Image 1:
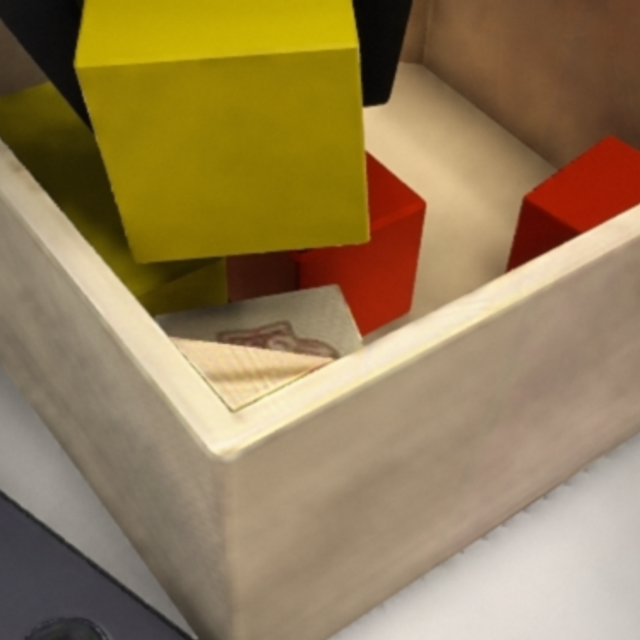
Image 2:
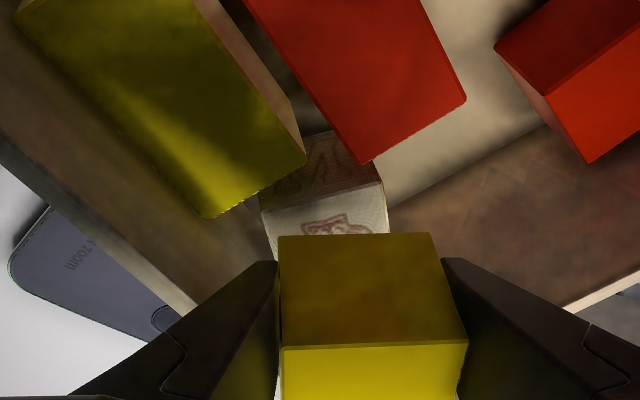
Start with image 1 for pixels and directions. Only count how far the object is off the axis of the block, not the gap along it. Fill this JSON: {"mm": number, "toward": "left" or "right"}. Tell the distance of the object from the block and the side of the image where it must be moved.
{"mm": 2.1, "toward": "right"}
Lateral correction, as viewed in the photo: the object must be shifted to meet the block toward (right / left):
Right
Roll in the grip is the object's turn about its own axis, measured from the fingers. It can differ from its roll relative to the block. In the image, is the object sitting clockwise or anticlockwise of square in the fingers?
clockwise
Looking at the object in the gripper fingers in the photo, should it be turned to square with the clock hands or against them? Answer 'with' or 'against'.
against
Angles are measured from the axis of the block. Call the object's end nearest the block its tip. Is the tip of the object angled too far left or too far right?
Too far right
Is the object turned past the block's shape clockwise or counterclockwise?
clockwise
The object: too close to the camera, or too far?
Too far
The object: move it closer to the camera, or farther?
Closer
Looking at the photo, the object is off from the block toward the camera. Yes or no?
No
